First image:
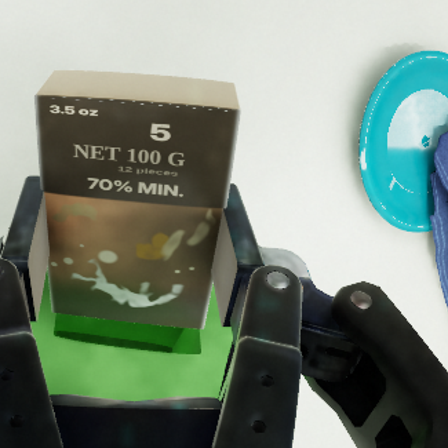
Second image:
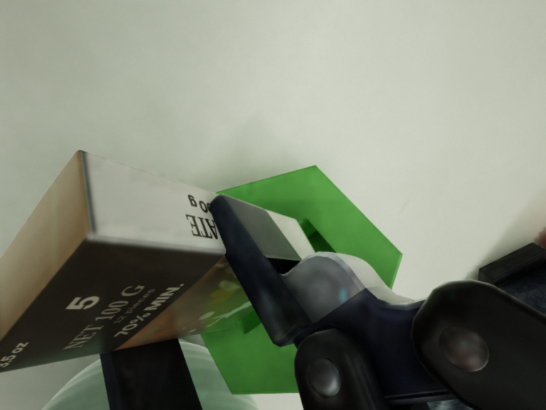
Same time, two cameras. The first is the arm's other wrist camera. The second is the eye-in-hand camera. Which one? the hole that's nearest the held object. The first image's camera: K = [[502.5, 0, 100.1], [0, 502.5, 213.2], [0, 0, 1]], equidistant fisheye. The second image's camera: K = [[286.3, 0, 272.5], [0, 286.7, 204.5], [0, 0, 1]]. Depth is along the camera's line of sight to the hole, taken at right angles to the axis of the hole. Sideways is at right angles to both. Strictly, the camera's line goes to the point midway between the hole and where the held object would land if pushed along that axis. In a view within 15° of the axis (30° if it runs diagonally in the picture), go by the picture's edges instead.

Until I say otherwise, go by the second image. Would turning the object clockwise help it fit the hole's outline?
No.
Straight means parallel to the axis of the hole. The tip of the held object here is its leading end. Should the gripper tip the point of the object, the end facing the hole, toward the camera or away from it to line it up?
Away from it
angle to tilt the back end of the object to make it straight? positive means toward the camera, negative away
+14°
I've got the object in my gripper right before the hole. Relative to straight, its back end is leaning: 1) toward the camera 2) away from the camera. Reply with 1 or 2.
2
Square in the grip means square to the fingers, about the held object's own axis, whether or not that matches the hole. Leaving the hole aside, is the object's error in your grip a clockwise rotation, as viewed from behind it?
Yes
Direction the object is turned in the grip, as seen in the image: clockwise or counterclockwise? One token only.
clockwise
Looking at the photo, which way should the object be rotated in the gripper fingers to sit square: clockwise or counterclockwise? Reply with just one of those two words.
counterclockwise
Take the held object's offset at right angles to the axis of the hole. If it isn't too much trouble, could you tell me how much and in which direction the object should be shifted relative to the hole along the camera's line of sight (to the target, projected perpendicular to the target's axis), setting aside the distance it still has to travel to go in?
3 mm toward the camera
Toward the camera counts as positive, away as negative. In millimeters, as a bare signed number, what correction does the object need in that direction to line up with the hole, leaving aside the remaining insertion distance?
3
